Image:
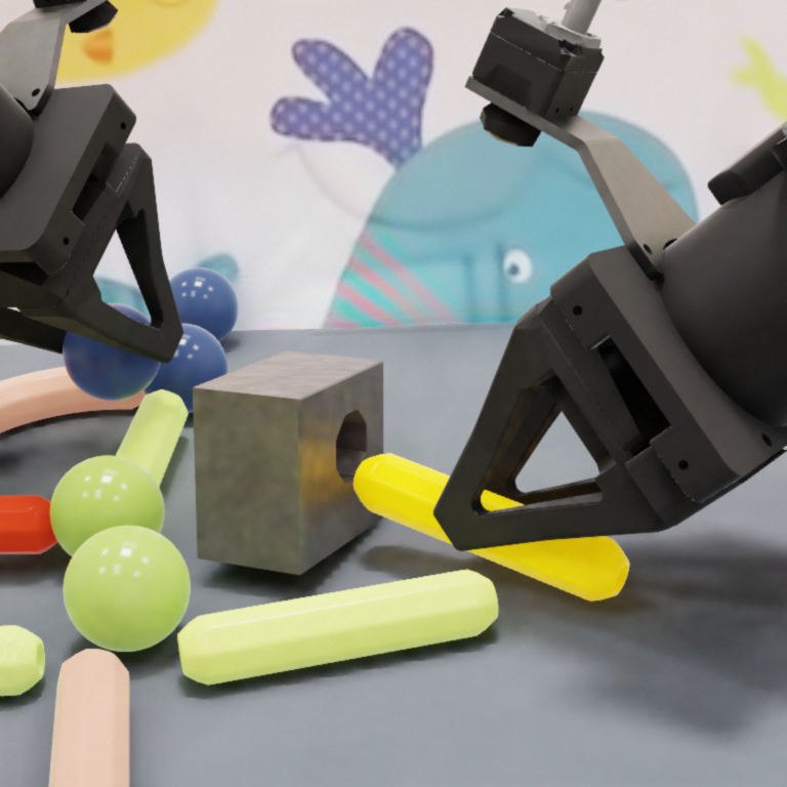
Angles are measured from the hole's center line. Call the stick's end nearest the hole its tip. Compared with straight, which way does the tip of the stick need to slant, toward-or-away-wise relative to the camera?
Toward the camera
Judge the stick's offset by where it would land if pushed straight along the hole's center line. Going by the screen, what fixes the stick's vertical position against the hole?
Bring it higher
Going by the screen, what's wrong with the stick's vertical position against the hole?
It's low
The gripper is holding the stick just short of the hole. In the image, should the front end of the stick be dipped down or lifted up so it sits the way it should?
down
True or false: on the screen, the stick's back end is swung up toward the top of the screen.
False
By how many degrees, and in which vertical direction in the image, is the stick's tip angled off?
13° up
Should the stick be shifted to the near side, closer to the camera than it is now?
Yes
